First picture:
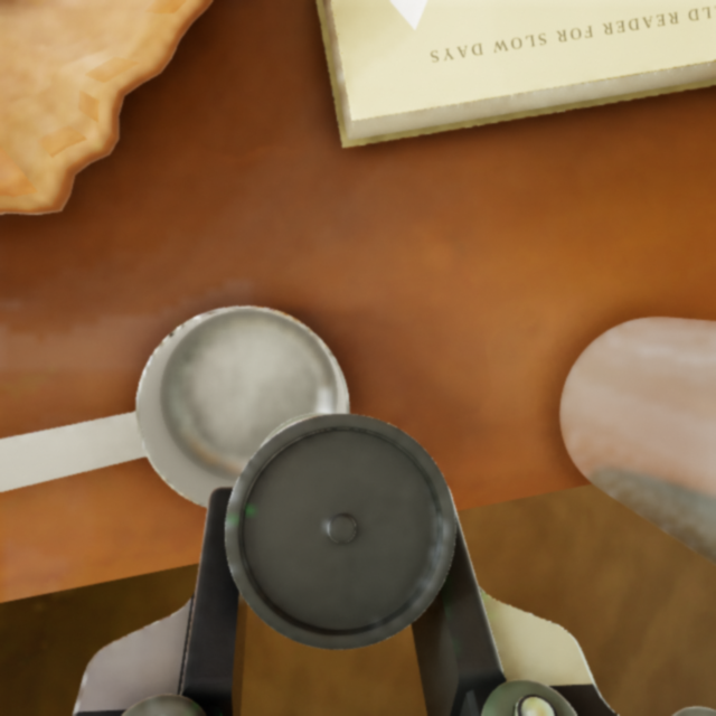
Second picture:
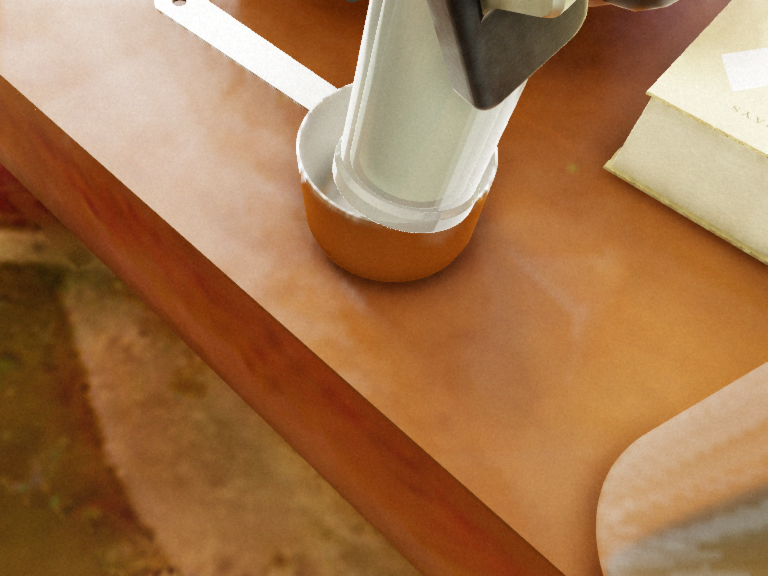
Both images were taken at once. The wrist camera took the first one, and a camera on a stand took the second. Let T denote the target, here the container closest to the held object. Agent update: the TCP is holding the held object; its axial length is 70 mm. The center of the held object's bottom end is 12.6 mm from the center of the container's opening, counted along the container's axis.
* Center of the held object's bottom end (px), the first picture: (319, 481)
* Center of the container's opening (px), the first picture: (244, 412)
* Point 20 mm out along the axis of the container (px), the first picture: (237, 429)
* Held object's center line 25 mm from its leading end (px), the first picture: (324, 492)
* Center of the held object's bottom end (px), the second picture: (404, 179)
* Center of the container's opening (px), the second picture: (398, 144)
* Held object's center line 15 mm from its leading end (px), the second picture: (422, 125)
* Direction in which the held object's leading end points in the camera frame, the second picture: [-0.22, 0.60, 0.77]
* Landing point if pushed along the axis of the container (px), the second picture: (399, 214)
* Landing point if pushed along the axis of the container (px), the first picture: (317, 466)

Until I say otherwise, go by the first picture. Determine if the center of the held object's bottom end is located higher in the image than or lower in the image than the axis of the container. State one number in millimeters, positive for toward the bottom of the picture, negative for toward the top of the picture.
15

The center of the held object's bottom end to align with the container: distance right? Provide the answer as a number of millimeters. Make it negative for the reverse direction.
-19

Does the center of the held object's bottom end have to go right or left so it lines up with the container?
Left

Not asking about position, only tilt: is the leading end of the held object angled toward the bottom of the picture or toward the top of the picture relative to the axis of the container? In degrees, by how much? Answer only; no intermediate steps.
12 degrees down

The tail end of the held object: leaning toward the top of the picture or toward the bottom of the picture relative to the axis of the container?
Up

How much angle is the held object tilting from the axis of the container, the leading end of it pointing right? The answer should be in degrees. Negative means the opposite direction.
0

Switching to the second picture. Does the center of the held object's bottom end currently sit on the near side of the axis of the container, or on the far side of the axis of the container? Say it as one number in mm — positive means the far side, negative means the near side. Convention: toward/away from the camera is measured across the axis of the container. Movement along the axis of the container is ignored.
-24

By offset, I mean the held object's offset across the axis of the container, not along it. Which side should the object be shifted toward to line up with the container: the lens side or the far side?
the far side
